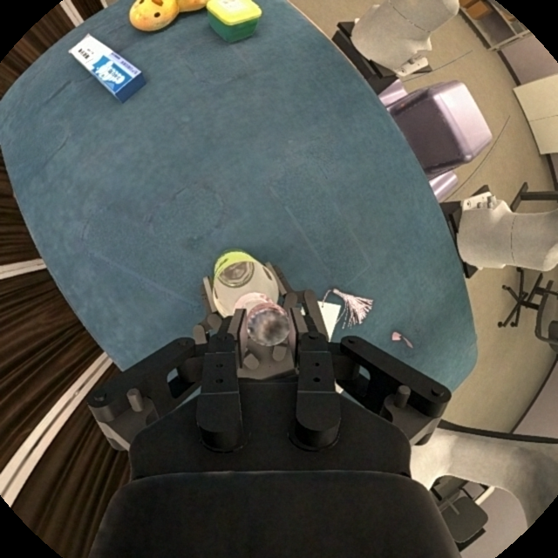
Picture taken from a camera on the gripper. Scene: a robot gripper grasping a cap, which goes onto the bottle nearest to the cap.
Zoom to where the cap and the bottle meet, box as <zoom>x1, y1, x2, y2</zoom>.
<zoom>210, 270, 310, 370</zoom>
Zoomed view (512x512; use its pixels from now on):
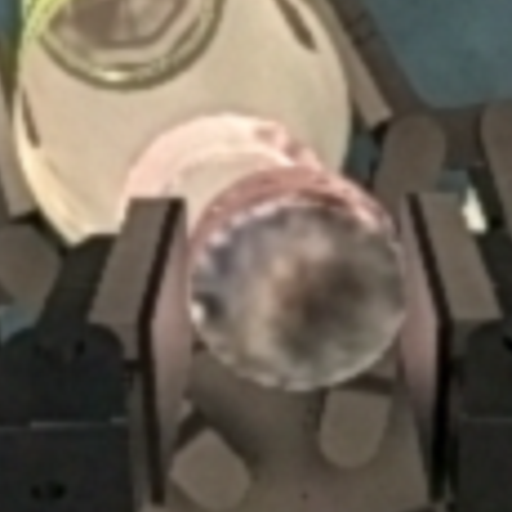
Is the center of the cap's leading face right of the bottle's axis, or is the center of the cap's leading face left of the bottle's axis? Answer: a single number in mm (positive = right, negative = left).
5.9
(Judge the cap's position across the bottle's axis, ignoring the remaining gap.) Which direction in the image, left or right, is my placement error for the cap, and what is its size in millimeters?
Right, 5.9 mm
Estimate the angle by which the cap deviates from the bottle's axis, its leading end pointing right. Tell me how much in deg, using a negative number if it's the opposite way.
9.9
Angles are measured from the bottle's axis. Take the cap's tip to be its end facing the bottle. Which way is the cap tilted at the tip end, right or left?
Right
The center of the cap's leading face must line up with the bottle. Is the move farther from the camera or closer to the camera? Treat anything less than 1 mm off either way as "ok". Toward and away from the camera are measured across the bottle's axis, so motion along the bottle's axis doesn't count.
closer
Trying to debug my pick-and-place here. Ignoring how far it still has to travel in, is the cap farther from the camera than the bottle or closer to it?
Farther
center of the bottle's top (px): [235, 237]
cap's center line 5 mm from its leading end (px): [294, 284]
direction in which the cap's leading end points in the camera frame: [-0.04, -0.27, 0.96]
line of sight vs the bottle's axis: 19.3°
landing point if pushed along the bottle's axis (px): [280, 236]
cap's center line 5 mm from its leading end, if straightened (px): [299, 281]
